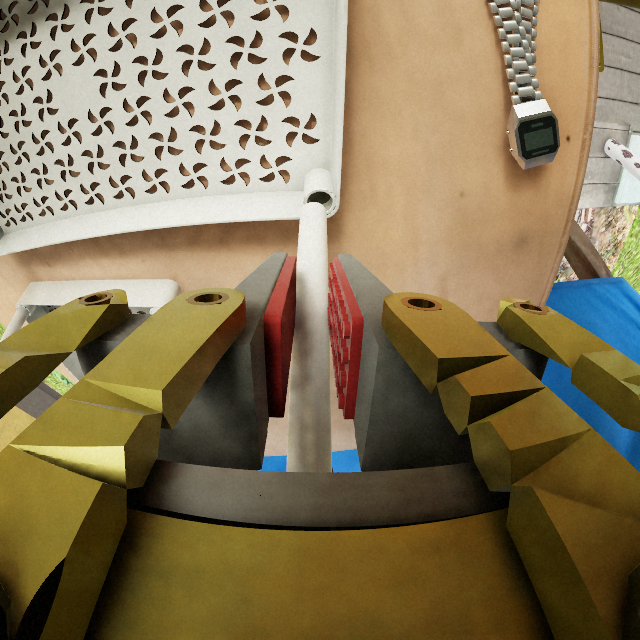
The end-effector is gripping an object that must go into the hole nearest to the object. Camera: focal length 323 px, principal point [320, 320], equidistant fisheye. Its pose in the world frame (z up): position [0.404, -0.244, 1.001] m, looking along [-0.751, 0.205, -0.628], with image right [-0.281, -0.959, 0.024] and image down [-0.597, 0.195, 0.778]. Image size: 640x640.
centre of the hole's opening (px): [319, 202]
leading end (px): [313, 212]
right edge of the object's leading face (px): [326, 212]
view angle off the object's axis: 35°
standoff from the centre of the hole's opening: 8.5 mm
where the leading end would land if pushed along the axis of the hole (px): [313, 203]
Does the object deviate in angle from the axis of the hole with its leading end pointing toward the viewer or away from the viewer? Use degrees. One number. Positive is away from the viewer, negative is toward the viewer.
-3
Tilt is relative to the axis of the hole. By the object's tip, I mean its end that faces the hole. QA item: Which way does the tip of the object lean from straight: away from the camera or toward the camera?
The tip leans 3° toward the camera.
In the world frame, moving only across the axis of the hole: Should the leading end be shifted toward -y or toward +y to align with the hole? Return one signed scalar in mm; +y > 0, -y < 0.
-3.2
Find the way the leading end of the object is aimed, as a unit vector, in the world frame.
[0.04, -0.04, -1.00]
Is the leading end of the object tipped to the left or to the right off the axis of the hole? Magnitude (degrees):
1° right
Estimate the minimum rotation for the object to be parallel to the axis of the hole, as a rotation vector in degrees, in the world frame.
[2, 2, 0]
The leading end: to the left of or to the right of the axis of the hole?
left
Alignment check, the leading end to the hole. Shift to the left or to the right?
right
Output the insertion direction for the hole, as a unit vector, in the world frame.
[0.00, 0.00, -1.00]
